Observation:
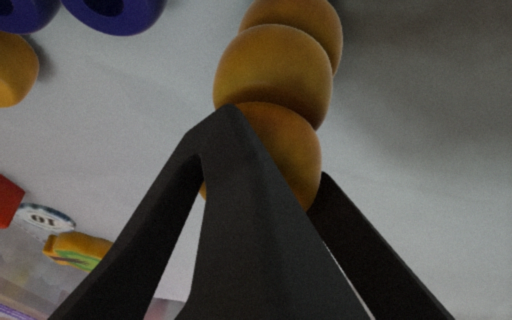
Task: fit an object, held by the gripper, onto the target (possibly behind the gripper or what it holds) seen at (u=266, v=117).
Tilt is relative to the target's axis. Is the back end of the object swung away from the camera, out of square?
No
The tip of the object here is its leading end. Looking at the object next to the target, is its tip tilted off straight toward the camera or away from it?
Its tip is tilted off away from the camera.
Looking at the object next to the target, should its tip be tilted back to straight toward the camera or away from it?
Its tip should be tilted back toward the camera.
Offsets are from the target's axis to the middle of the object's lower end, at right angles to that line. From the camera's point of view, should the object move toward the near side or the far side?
Toward the near side.
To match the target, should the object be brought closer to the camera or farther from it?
Closer
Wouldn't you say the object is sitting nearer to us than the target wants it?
No
